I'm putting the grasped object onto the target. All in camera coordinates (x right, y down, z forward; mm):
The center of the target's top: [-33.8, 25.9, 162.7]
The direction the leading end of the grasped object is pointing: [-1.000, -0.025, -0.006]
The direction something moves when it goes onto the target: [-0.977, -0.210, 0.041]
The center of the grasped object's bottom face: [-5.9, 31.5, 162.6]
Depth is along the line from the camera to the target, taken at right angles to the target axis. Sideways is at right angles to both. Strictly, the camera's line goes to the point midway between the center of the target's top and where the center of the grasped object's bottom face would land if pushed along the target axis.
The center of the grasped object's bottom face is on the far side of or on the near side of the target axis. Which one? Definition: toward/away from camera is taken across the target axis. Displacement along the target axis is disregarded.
Far side
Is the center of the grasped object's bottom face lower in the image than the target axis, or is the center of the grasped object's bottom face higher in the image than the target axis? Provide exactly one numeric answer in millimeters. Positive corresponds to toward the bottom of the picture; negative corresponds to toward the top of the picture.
-1
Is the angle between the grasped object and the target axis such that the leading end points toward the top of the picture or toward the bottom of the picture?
Down
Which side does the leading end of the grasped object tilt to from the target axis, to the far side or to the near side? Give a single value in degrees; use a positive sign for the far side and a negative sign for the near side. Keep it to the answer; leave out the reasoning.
-1
